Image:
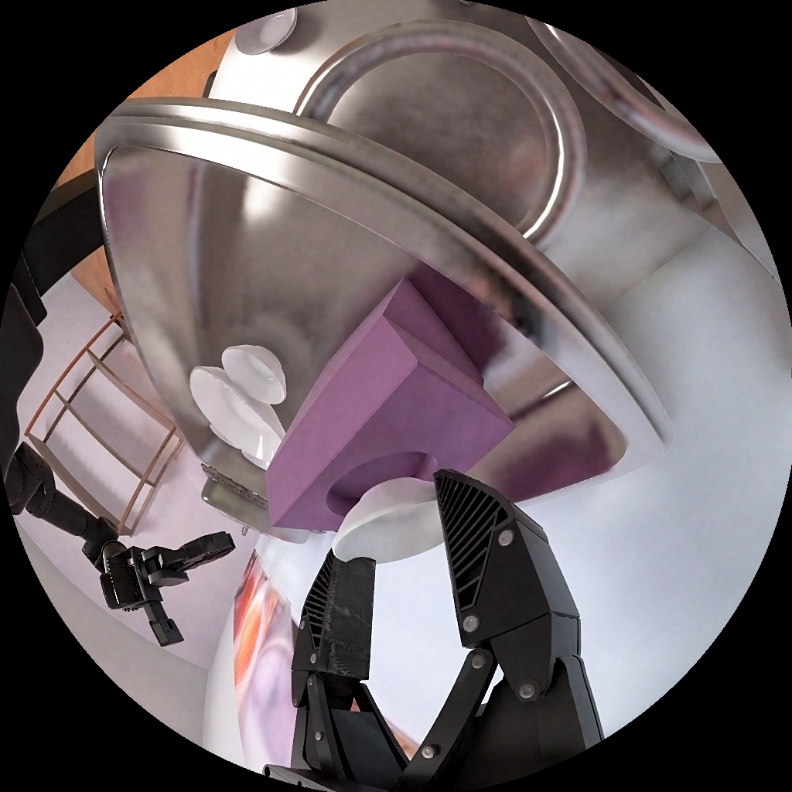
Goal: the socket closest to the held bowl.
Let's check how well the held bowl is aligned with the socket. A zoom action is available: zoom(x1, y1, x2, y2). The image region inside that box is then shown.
zoom(260, 400, 460, 600)
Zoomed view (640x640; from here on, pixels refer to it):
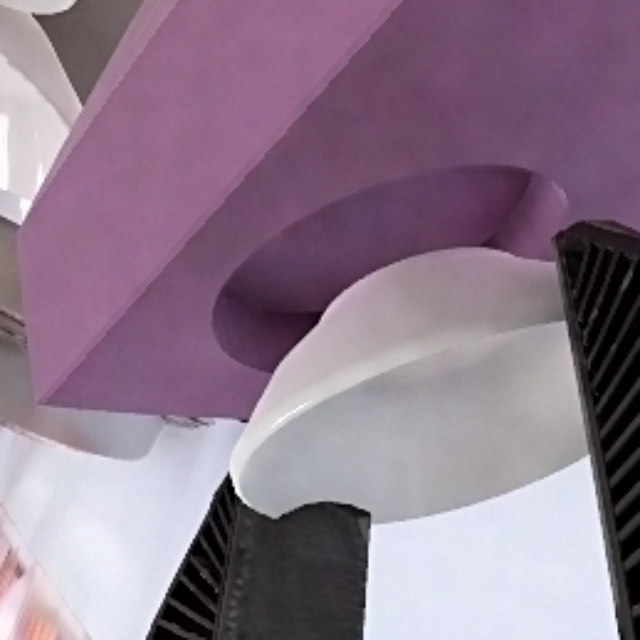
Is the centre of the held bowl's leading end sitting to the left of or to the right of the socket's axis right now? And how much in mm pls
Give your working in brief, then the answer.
Leading end at (425, 312), socket at (398, 286)
Gap along the axis ≈ 6.7 mm
Pushed straight in, it lands at (411, 278)
Its miss has a component of 15.3 px to the right
Scale that way ≈ 6.03 px/mm
Offset = 15.3 / 6.03 = 2.5 mm
Final answer: 2.5 mm right
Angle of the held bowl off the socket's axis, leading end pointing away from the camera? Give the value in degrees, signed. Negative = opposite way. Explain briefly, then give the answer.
Leading end at (425, 312)
20 mm back along its center line: (463, 419)
If it were straight, that would be at (472, 419)
The difference has a component of 2.4 px nearer to the camera
At about 1.88 px/mm, that's 2.4 / 1.88 = 1.3 mm
Its tail end leans asin(1.3 / 20) = 4° that way, so its leading end points further from the camera
Final answer: 4
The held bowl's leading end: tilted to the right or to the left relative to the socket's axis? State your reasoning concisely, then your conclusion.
Leading end at (425, 312)
20 mm back along its center line: (463, 419)
If it were straight, that would be at (472, 419)
The difference has a component of 8.2 px to the left
At about 6.64 px/mm, that's 8.2 / 6.64 = 1.2 mm
Its tail end leans asin(1.2 / 20) = 3° that way, so its leading end points to the right
Final answer: right
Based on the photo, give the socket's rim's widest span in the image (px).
377
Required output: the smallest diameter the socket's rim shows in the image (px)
173
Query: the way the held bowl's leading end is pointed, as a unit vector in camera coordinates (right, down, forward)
[-0.29, -0.61, 0.74]
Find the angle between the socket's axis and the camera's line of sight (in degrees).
63
